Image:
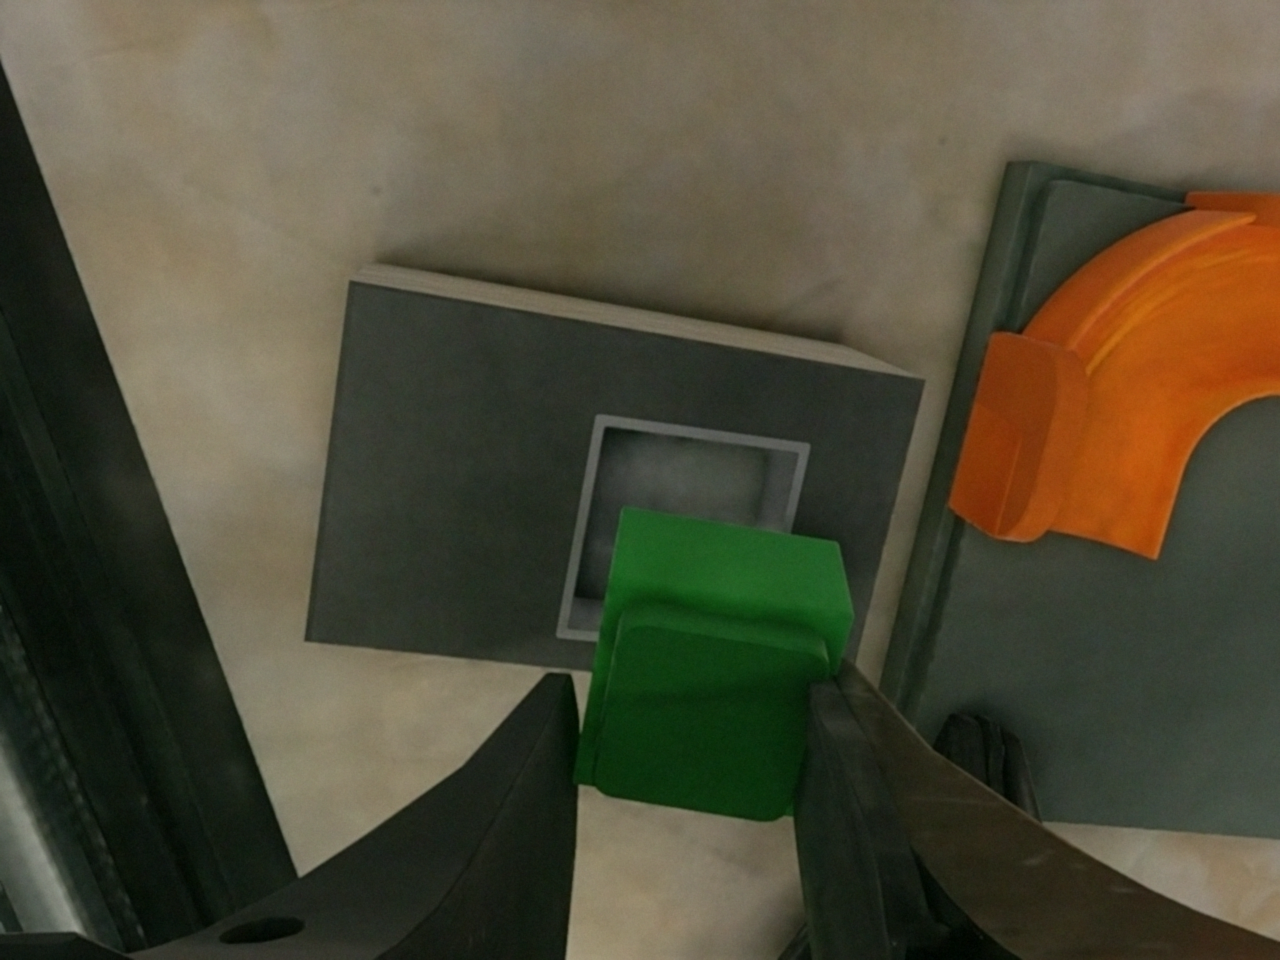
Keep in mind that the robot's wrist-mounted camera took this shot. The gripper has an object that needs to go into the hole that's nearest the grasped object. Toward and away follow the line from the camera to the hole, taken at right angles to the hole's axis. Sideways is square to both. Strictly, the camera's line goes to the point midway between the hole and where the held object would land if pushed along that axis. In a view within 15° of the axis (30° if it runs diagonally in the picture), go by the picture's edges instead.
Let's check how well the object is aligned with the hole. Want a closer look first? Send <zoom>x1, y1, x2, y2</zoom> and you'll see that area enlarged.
<zoom>400, 310, 900, 810</zoom>
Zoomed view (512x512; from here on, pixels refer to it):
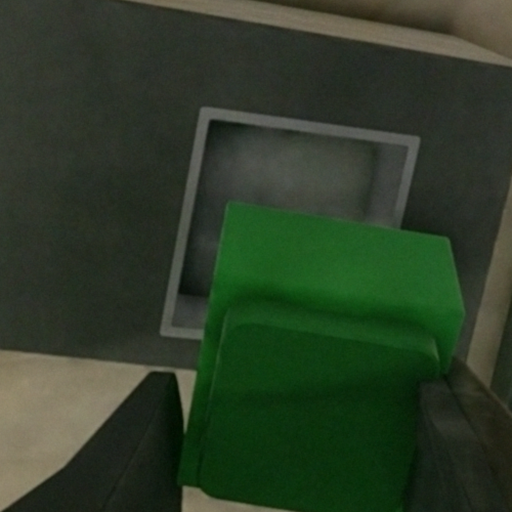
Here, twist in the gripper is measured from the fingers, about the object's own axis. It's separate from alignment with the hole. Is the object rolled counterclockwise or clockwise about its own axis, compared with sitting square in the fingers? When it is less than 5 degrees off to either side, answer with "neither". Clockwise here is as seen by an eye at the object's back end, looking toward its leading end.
clockwise
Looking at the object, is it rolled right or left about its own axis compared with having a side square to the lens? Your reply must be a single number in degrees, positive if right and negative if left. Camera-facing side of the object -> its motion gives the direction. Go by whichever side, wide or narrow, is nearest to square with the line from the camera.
12
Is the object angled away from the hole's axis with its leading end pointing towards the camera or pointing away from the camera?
towards
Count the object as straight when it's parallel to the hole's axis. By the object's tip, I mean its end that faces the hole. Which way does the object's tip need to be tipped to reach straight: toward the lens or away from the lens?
Away from the lens, by 3°.
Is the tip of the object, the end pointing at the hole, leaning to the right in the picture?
Yes
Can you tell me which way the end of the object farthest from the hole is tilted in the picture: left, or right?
Left
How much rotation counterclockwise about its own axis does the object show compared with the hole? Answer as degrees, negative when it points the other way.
2
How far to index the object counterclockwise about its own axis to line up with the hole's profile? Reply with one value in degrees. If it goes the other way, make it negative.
-2
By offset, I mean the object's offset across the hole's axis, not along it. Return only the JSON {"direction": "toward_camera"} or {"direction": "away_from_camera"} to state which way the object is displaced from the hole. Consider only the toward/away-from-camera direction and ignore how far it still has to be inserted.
{"direction": "away_from_camera"}
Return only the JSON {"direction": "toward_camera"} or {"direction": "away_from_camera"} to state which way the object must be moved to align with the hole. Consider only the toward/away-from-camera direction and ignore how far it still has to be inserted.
{"direction": "toward_camera"}
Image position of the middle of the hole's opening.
(289, 236)
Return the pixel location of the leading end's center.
(315, 317)
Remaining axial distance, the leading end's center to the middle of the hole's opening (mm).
17.1 mm
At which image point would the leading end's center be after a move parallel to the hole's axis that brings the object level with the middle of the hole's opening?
(290, 275)
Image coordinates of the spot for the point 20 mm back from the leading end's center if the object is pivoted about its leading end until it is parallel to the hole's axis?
(351, 380)
